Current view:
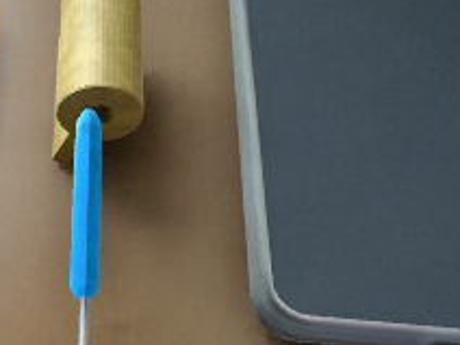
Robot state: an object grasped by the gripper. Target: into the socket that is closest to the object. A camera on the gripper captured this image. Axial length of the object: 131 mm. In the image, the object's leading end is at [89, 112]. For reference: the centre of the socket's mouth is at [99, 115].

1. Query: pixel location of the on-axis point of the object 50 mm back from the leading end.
[83, 321]
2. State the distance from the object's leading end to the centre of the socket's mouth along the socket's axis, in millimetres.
4.4 mm
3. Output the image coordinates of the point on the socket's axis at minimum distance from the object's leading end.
[99, 129]
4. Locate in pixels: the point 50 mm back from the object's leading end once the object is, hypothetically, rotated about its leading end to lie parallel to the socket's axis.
[85, 316]
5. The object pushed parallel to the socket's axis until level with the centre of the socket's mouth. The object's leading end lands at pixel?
[89, 97]
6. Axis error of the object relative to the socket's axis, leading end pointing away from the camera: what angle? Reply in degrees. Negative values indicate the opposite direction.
-3
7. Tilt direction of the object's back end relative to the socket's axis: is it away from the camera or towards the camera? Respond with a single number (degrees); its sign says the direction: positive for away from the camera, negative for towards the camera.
3
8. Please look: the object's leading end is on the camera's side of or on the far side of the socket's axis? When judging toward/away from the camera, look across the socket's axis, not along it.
camera's side
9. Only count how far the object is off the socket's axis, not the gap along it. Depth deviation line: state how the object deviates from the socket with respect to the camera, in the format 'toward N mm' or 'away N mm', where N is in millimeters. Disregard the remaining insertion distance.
toward 6.4 mm
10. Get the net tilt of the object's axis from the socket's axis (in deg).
3°
